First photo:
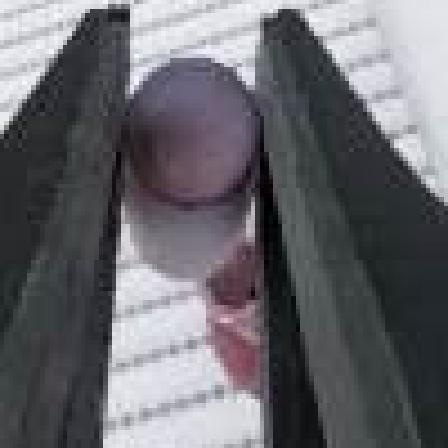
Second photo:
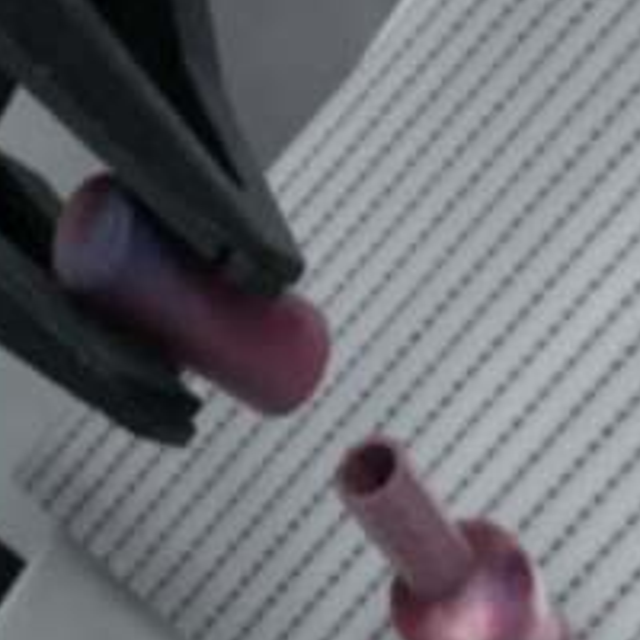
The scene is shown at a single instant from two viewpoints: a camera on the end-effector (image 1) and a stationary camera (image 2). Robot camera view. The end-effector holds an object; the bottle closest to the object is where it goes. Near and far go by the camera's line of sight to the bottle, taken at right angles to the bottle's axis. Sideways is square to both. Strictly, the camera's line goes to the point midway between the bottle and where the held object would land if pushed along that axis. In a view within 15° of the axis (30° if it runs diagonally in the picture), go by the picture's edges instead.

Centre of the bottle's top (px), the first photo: (233, 274)
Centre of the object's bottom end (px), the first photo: (186, 209)
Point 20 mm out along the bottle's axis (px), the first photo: (198, 244)
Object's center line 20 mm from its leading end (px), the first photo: (190, 164)
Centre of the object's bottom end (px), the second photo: (289, 362)
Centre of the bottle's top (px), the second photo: (369, 469)
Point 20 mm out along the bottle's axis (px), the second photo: (308, 384)
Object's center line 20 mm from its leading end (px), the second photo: (176, 289)
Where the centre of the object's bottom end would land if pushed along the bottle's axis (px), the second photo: (375, 481)
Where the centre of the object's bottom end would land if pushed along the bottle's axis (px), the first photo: (235, 254)
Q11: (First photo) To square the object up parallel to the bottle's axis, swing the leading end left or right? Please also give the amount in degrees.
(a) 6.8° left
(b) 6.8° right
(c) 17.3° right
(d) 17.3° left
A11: c
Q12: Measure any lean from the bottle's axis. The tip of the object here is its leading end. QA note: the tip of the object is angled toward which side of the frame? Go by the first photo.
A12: Left
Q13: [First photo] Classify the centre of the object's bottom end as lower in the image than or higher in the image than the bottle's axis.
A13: Higher
